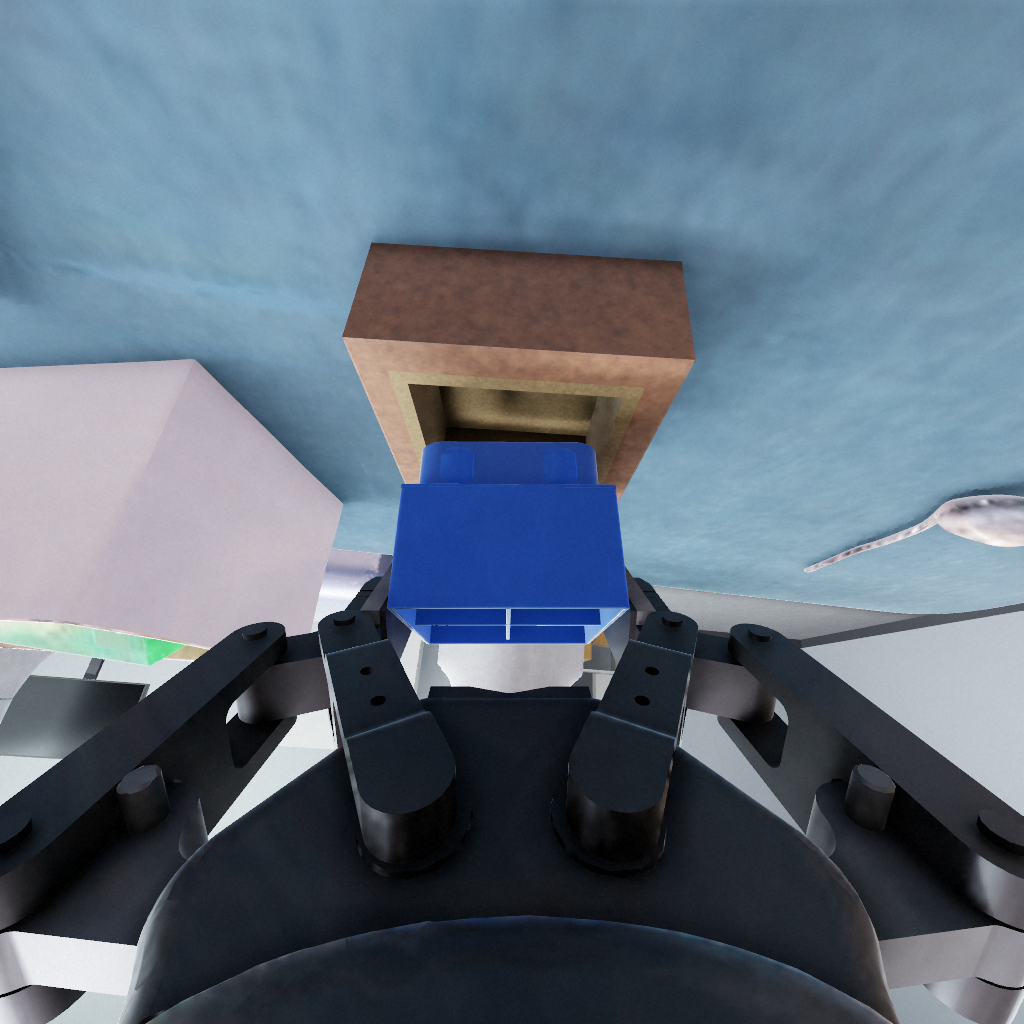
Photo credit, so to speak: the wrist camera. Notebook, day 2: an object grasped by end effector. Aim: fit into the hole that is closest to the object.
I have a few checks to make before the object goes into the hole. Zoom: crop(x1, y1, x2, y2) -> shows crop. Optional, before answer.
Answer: crop(270, 260, 690, 680)
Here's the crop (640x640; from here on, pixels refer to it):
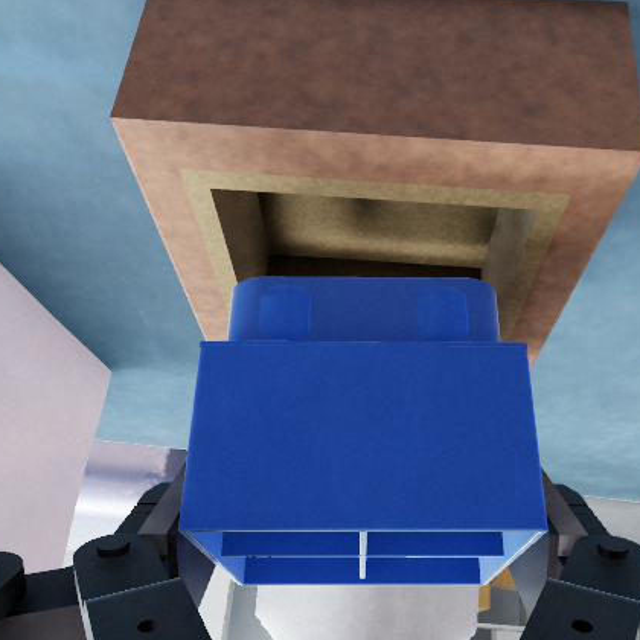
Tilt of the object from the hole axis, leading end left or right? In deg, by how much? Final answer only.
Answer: left, 4°
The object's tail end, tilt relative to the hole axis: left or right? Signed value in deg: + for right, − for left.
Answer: 4
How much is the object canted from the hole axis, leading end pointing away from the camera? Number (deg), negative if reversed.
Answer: 0
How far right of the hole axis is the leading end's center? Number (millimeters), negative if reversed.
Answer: -0.7
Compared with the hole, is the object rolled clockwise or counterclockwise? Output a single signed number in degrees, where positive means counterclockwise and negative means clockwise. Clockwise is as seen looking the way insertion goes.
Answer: 0
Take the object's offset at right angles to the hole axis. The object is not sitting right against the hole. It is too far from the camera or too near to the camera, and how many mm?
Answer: Too far from the camera, by 4.3 mm.
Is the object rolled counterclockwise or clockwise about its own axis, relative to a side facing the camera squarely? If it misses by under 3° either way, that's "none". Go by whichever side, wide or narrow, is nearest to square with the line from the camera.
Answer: none
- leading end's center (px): [363, 342]
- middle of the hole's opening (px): [370, 289]
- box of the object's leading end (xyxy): [225, 275, 502, 390]
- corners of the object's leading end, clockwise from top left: [225, 275], [502, 276], [463, 390], [262, 390]
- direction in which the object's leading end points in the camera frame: [0.00, -0.91, 0.42]
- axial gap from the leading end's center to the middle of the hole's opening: 12.9 mm
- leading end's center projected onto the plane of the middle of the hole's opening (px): [367, 298]
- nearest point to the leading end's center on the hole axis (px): [366, 334]
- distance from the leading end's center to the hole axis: 4.3 mm
